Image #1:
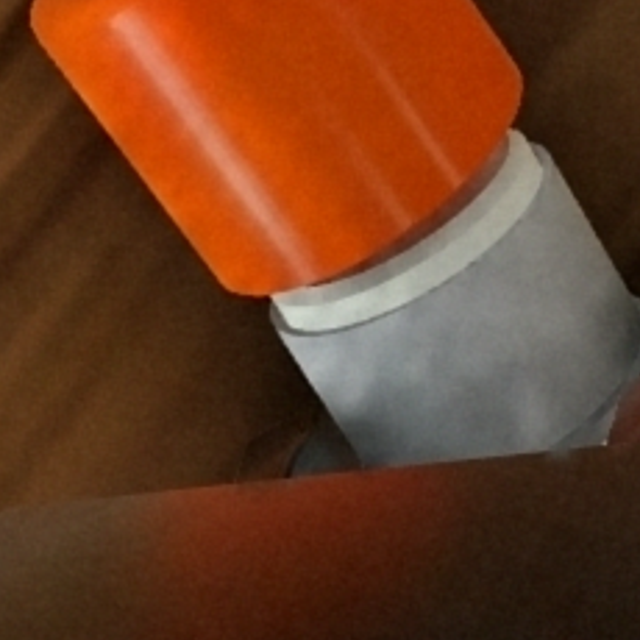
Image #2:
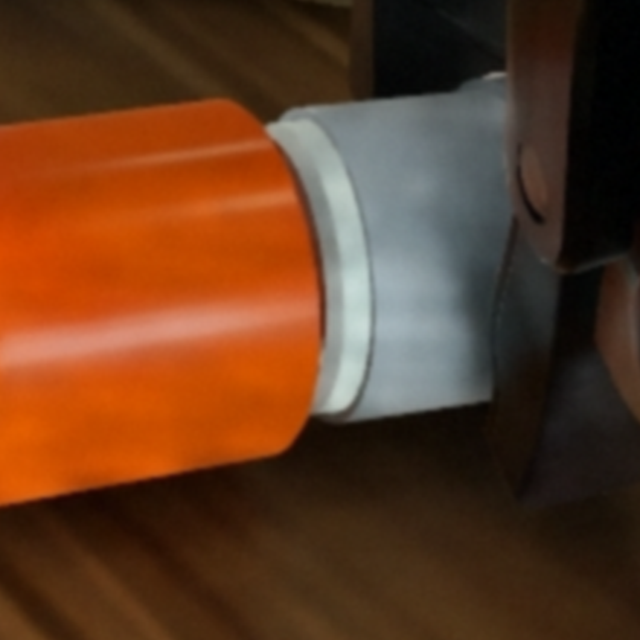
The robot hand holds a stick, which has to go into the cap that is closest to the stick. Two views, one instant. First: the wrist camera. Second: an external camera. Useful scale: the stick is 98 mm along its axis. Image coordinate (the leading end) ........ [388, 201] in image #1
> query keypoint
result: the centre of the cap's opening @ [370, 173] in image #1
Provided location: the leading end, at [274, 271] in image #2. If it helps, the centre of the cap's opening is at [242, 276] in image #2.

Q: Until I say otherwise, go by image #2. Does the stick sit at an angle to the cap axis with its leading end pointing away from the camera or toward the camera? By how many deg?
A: away, 4.1°
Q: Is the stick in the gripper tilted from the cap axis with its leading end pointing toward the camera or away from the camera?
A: away
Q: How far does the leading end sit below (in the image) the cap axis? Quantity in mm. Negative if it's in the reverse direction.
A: 0.0
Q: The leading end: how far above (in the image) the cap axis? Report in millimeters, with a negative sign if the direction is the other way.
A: 0.0
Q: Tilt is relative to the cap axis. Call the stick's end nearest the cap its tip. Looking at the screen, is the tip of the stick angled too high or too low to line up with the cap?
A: Too high
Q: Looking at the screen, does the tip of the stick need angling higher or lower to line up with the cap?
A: Lower
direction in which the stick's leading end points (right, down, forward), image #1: [-0.49, -0.82, -0.30]
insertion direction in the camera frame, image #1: [-0.54, -0.77, -0.34]
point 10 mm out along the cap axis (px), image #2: [360, 257]
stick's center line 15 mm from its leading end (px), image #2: [452, 247]
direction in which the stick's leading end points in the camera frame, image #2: [-0.94, 0.12, -0.32]
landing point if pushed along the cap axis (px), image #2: [243, 276]
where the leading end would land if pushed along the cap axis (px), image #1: [369, 175]
